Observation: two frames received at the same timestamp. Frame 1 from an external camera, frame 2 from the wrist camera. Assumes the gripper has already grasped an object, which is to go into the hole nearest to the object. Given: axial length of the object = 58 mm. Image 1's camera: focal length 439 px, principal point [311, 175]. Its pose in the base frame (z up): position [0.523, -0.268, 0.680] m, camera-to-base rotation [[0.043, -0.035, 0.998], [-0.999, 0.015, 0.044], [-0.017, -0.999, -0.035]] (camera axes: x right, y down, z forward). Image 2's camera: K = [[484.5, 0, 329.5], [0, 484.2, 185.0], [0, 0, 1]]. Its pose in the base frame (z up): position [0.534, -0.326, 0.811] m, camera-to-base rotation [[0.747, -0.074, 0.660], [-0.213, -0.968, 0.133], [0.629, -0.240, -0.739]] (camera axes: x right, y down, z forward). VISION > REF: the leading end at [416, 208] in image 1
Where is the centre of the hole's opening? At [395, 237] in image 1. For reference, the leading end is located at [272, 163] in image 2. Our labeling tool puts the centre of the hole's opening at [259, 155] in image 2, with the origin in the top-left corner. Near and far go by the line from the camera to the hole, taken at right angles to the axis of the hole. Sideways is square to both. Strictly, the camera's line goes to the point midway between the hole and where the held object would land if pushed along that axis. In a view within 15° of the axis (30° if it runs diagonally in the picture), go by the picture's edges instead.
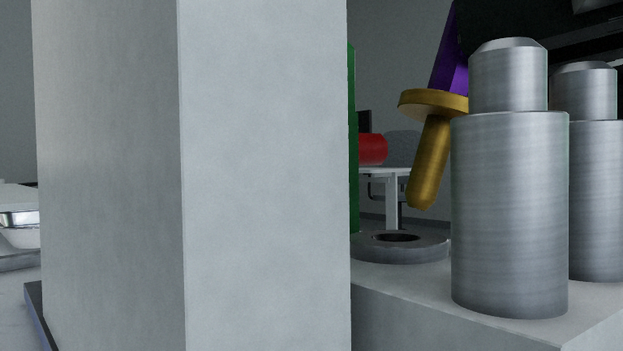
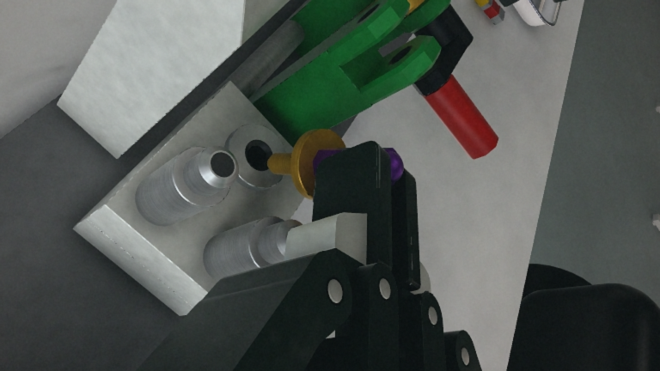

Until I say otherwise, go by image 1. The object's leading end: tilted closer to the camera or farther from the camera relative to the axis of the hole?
Closer

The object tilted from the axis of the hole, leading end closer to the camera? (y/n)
Yes

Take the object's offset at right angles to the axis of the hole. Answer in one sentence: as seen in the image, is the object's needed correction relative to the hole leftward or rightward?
Its needed correction is leftward.

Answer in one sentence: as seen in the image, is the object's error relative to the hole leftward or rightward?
Its error is rightward.

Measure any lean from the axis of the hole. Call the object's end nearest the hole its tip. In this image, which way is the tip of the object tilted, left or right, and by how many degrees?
Left, 16 degrees
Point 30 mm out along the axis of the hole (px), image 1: [394, 120]
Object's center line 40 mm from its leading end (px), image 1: [459, 59]
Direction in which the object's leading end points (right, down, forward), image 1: [-0.28, 0.96, -0.02]
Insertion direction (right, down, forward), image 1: [0.02, 1.00, 0.03]
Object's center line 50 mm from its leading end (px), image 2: [377, 167]
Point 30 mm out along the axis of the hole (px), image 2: [305, 129]
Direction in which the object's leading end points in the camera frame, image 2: [-0.71, -0.05, 0.70]
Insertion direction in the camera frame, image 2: [-0.63, 0.24, 0.74]
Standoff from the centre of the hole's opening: 7 mm
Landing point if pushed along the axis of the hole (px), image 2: [261, 168]
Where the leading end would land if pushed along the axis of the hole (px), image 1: [416, 237]
